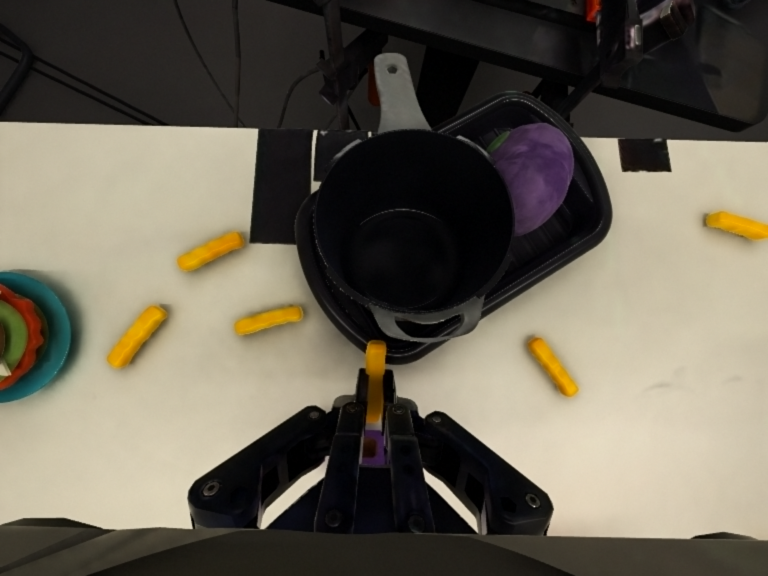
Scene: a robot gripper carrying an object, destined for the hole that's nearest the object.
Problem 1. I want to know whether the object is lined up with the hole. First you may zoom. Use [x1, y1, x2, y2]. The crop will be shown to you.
[280, 310, 440, 470]
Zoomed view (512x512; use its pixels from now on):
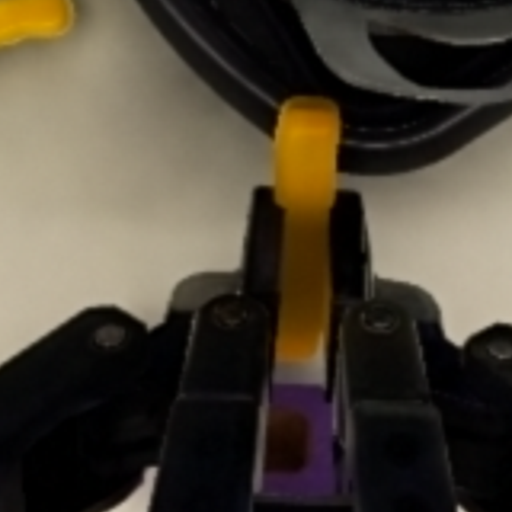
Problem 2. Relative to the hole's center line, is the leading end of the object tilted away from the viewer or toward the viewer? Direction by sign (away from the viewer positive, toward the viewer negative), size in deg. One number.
-14
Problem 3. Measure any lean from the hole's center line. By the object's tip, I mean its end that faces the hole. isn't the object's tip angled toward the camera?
yes
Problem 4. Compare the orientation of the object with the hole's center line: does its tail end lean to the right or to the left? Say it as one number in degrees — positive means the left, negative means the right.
0
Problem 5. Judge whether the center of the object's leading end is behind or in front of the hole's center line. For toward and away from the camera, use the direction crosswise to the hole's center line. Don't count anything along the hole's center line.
behind
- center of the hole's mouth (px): (274, 439)
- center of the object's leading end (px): (291, 350)
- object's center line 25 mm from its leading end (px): (299, 238)
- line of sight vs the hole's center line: 37 degrees
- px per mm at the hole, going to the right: 4.7
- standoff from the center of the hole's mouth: 21 mm
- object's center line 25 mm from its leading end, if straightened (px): (298, 257)
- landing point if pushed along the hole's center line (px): (285, 420)
